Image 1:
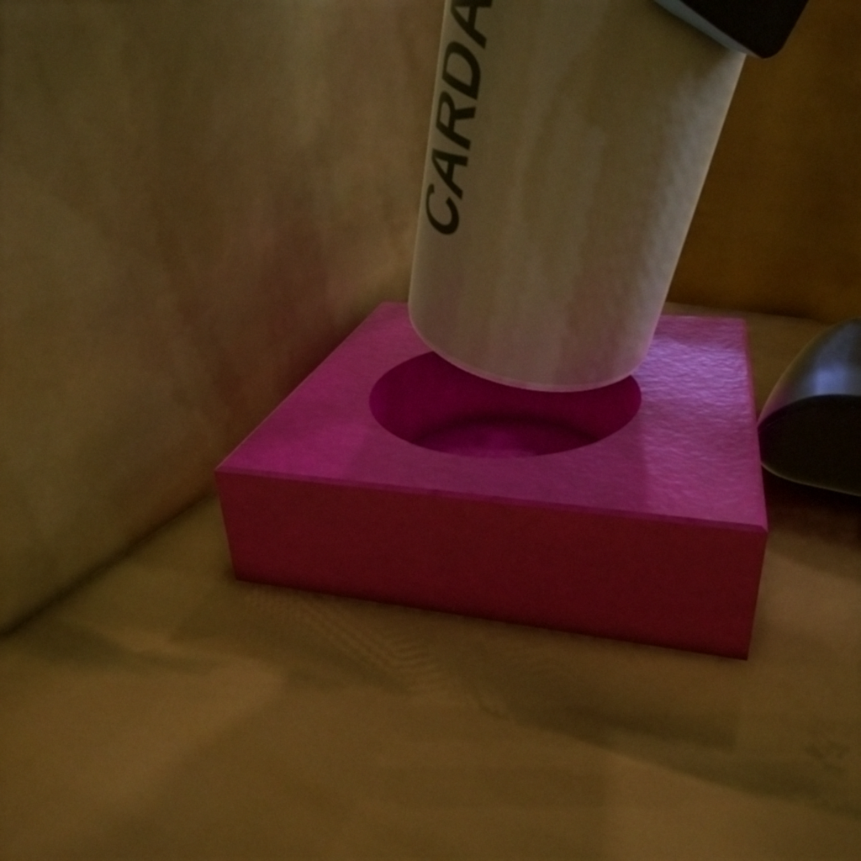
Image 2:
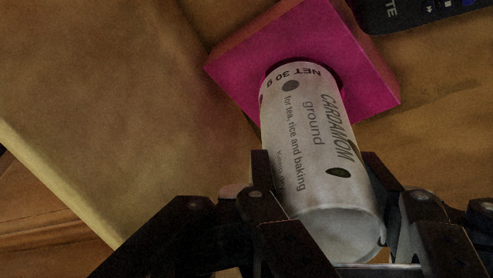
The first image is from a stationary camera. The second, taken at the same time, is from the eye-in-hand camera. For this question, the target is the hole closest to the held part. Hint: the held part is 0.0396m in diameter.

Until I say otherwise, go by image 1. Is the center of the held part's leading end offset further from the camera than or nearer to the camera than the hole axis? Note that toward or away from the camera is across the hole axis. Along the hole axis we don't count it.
Further
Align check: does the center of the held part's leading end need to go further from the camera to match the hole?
No
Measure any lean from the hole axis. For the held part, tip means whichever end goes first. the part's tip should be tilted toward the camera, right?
yes
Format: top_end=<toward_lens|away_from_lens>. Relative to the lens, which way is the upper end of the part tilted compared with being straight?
top_end=toward_lens
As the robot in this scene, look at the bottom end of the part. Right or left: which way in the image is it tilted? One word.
left
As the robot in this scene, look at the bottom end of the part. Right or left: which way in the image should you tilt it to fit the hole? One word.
right
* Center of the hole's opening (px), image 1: (503, 391)
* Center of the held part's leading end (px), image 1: (526, 326)
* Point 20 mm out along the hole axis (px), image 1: (501, 273)
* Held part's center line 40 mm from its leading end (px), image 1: (583, 71)
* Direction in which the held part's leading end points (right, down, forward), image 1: [-0.13, 0.79, 0.60]
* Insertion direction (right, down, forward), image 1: [0.05, 0.88, 0.46]
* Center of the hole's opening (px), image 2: (301, 93)
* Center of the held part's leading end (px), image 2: (297, 94)
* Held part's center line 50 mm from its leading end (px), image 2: (311, 163)
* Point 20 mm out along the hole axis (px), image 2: (296, 117)
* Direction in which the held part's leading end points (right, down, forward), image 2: [-0.02, -0.65, 0.76]
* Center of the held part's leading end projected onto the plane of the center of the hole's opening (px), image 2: (299, 83)
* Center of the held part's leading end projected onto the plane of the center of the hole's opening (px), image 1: (526, 379)
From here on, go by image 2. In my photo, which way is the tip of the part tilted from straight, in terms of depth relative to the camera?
Away from the camera
